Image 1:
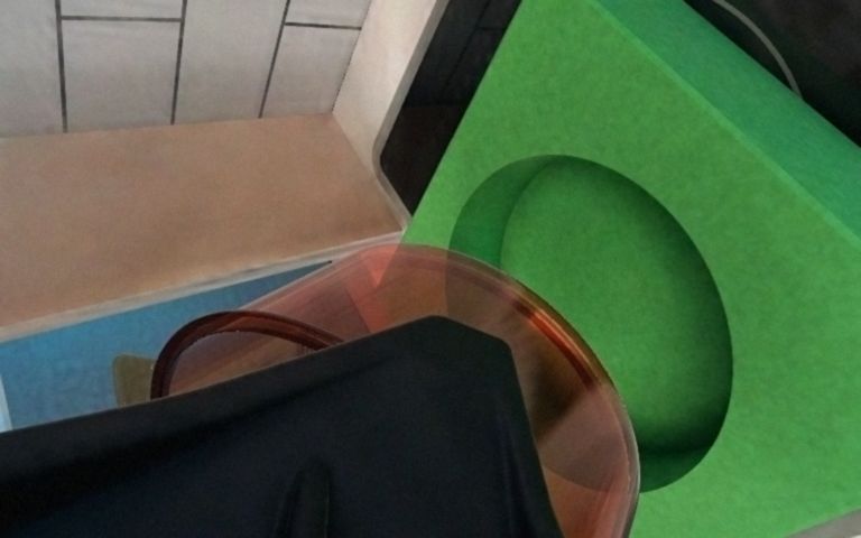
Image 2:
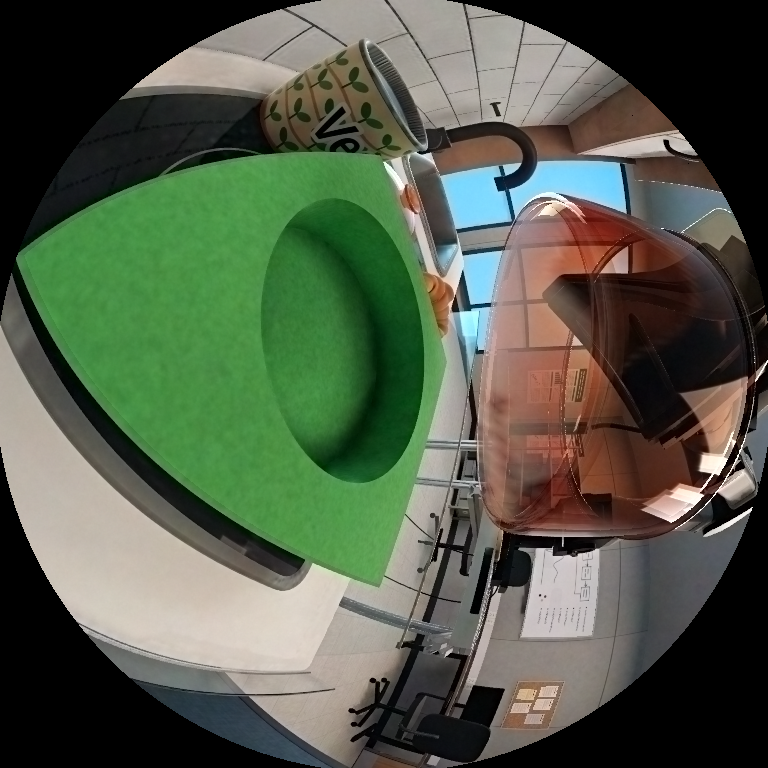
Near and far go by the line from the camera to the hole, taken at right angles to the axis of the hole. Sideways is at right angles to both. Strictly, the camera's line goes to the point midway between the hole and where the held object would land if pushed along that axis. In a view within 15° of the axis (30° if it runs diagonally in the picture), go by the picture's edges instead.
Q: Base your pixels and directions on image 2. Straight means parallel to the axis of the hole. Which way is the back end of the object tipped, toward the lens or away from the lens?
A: Away from the lens
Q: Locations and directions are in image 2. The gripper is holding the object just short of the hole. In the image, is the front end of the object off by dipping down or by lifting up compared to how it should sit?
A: up
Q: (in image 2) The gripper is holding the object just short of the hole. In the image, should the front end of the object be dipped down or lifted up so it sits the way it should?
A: down
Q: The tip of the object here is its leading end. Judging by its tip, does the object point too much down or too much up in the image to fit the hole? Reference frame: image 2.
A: up
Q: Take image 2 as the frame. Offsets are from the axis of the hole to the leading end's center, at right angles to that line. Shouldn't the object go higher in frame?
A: Yes
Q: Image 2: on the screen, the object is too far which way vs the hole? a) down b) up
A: a
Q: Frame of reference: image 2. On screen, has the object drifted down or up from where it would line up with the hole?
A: Down
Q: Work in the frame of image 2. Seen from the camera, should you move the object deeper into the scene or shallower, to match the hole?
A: Deeper
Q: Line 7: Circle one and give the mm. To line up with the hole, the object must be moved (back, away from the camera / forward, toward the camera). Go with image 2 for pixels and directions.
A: Back, away from the camera, 2 mm
